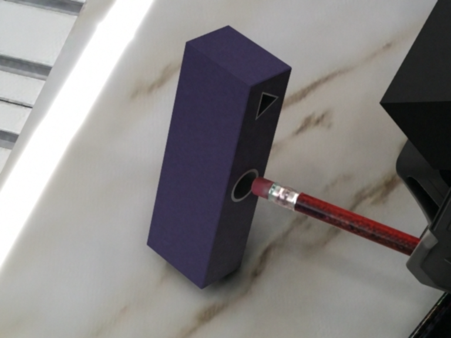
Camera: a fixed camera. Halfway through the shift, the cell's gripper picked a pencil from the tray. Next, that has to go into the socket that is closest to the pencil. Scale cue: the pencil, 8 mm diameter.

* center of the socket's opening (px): x=245, y=185
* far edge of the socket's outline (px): x=250, y=189
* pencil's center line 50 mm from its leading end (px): x=371, y=230
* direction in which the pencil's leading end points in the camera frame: [-0.86, -0.34, 0.38]
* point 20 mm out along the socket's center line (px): x=282, y=213
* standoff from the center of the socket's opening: 4 mm
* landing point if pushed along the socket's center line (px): x=247, y=179
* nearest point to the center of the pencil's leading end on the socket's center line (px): x=252, y=190
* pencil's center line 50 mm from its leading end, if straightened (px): x=352, y=257
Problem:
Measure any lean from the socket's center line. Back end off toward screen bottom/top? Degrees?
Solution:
Toward screen top, 14°
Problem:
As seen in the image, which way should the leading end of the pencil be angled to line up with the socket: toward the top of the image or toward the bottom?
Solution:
top
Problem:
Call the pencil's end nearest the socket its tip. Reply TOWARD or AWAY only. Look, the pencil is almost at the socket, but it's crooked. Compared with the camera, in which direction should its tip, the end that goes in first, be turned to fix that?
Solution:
AWAY
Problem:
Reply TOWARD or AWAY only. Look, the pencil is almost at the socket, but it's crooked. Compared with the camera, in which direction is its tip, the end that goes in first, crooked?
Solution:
TOWARD
